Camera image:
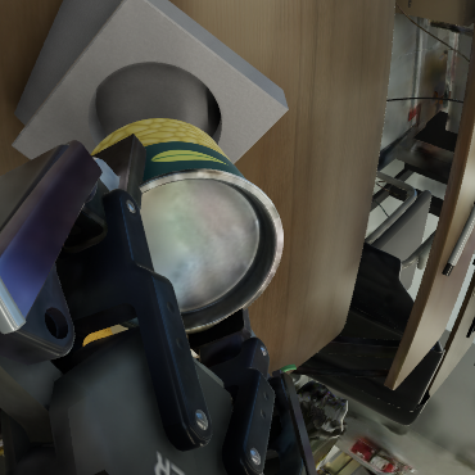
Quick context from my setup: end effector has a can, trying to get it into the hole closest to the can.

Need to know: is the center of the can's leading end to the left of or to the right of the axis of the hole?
right

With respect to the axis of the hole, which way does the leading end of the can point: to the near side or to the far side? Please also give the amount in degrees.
far side, 13°

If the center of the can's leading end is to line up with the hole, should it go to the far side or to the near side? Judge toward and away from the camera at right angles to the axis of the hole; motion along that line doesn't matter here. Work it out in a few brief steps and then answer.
Leading end at x=155, y=188, hole at x=154, y=124
Gap along the axis ≈ 37.2 mm
Pushed straight in, it lands at x=164, y=143
Its miss has a component of 16.5 px to the far side
Scale that way ≈ 1.79 px/mm
Offset = 16.5 / 1.79 = 9.2 mm
Final answer: near side

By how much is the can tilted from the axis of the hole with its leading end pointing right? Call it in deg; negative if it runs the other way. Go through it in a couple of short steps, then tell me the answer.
Leading end at x=155, y=188
50 mm back along its center line: x=183, y=252
If it were straight, that would be at x=138, y=272
The difference has a component of 38.2 px right
At about 3.02 px/mm, that's 38.2 / 3.02 = 12.6 mm
Its rear end leans asin(12.6 / 50) = 15° that way, so its leading end points left
Final answer: -15
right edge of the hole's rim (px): x=220, y=137
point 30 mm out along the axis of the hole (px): x=145, y=158
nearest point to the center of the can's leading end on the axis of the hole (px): x=143, y=167
